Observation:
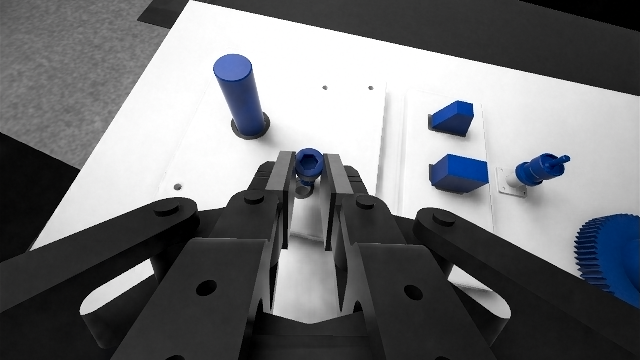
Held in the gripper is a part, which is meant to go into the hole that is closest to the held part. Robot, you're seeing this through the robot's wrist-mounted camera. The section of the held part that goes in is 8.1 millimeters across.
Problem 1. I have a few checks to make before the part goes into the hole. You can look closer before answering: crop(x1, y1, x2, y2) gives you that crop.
crop(260, 140, 360, 240)
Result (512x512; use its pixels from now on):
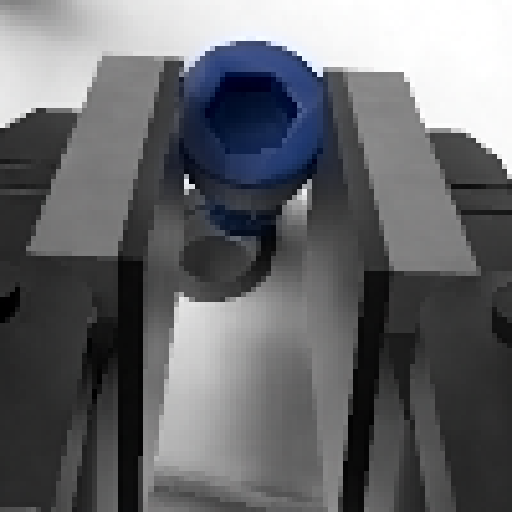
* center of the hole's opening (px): (216, 242)
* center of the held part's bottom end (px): (243, 200)
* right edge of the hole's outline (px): (259, 245)
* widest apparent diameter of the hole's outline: 86 px
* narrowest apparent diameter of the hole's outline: 80 px
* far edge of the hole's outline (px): (219, 202)
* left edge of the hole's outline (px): (172, 239)
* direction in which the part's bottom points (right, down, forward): [-0.07, 0.25, 0.97]
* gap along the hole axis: 2 mm
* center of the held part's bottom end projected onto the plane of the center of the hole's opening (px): (243, 207)
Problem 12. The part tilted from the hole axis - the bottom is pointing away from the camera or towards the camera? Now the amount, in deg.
away, 7°
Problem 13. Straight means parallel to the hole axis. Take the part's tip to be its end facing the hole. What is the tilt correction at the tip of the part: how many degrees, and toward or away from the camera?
7° toward the camera
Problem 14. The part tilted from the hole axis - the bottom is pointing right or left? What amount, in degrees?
0°
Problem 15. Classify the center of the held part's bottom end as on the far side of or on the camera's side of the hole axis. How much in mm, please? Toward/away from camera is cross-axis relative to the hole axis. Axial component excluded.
far side, 4 mm
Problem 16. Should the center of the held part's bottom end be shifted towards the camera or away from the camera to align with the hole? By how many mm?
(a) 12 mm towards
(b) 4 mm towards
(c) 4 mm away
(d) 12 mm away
b
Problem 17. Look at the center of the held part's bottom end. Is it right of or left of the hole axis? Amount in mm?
right, 3 mm
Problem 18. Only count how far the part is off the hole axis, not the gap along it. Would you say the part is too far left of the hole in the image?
No
